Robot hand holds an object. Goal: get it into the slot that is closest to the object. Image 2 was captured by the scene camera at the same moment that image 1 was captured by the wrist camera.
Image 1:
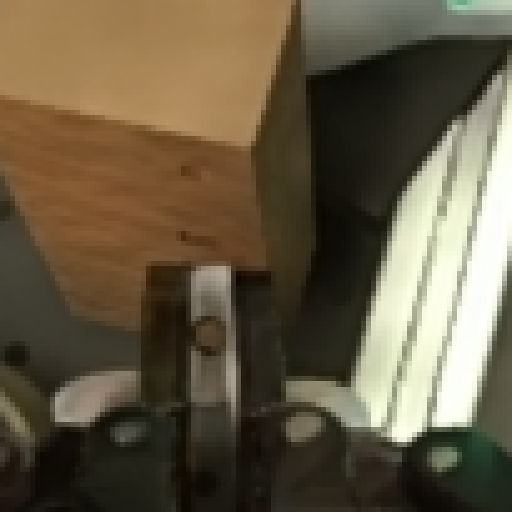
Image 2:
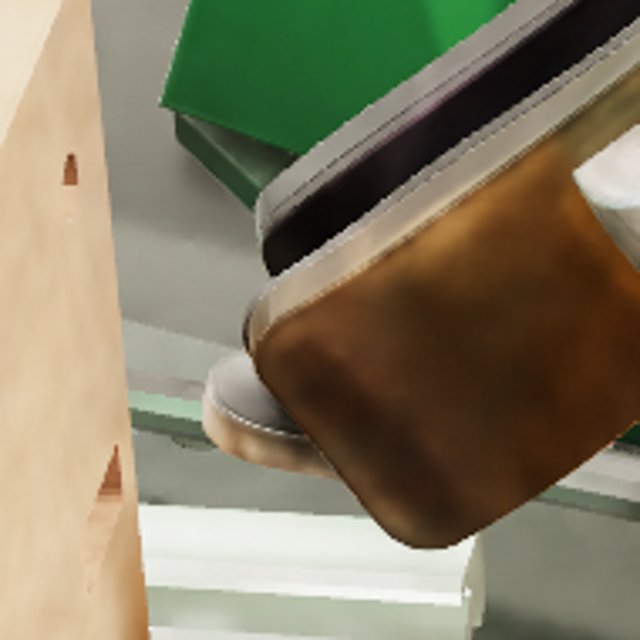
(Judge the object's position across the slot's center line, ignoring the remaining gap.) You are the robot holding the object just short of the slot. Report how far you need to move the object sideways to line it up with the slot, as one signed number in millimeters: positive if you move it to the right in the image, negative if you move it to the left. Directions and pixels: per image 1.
-1 mm

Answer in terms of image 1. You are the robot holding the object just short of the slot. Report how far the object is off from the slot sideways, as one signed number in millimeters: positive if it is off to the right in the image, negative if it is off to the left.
+1 mm

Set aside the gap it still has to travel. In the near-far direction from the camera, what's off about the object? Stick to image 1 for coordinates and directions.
It's too near the camera.

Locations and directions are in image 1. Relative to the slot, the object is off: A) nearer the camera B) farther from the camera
A

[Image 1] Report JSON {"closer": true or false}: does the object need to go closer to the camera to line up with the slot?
{"closer": false}

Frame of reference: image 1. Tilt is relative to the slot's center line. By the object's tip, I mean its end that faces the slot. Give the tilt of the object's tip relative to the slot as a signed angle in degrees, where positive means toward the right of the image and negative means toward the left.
-14°

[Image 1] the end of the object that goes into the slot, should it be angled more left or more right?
right

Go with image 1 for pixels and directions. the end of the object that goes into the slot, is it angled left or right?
left

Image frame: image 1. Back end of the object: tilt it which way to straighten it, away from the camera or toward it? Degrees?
Toward the camera, 15°

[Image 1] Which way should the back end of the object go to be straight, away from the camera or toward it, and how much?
Toward the camera, 15 degrees.
